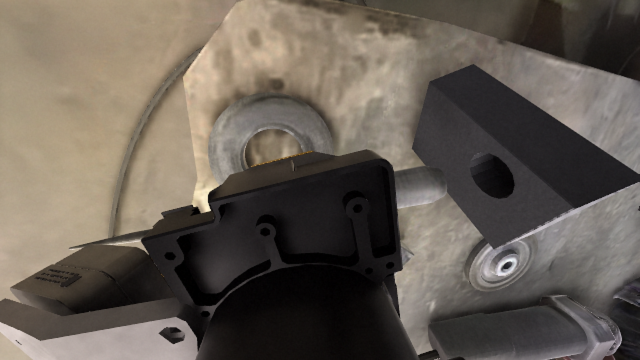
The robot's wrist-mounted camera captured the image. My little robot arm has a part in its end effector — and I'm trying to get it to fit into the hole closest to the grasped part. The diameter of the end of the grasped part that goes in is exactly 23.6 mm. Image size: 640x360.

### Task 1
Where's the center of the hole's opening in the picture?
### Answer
(489, 175)
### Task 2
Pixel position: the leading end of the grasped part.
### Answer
(439, 181)
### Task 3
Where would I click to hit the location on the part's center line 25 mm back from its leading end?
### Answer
(399, 189)
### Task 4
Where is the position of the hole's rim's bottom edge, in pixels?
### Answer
(504, 198)
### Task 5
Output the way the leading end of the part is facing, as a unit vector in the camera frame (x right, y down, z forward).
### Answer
[0.98, -0.19, -0.11]
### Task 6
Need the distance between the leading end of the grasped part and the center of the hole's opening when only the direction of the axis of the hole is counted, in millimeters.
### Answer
24.2 mm
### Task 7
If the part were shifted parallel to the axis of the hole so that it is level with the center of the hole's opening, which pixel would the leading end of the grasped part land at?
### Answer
(475, 167)
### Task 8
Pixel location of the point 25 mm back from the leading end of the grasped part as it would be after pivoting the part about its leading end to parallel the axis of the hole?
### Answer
(403, 197)
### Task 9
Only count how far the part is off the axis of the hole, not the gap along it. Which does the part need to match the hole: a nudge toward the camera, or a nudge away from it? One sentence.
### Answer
It needs a nudge toward the camera.
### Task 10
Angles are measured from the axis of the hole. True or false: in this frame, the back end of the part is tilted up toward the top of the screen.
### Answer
True
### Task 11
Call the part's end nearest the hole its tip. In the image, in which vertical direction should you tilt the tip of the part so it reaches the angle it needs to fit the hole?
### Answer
Up
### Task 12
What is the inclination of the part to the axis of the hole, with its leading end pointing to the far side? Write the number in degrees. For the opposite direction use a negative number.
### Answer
-5
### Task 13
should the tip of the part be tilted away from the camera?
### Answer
yes
